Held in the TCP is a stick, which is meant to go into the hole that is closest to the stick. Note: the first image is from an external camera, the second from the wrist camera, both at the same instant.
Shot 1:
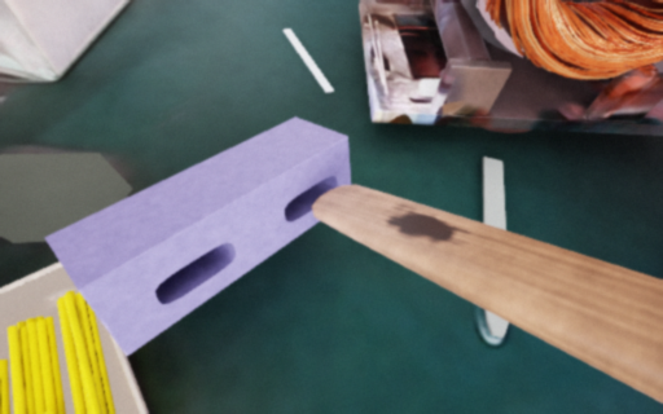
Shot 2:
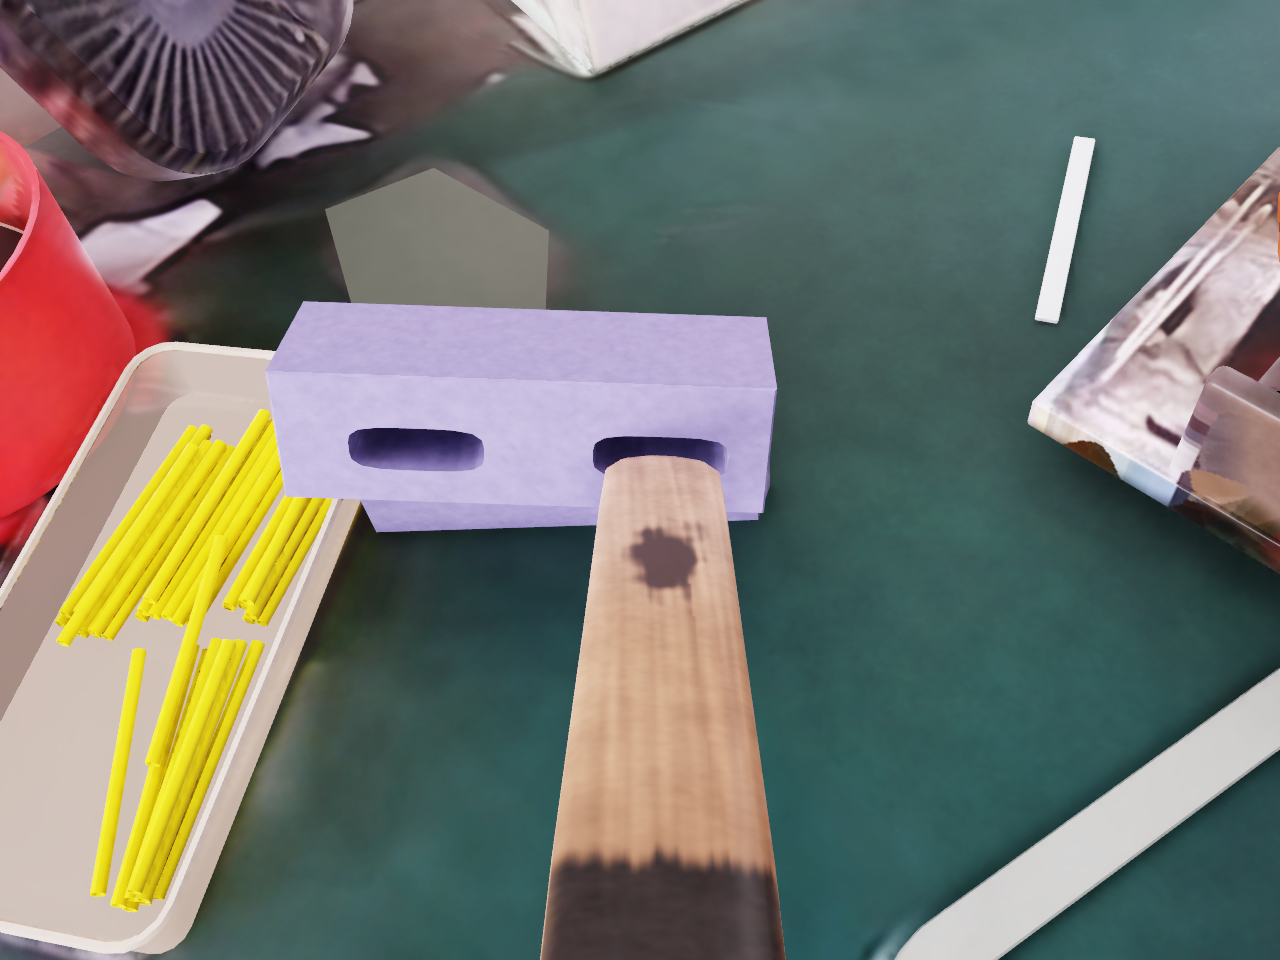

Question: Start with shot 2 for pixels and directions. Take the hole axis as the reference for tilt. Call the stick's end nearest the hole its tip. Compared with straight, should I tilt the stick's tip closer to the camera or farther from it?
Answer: Closer to the camera.
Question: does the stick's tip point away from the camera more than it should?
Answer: yes
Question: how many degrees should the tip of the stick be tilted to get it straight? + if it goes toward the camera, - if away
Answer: +5°
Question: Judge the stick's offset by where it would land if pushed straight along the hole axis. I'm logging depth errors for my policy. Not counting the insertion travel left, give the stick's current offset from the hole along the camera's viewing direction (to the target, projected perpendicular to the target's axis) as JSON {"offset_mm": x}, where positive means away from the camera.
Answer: {"offset_mm": -4}
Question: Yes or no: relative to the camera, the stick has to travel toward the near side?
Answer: No
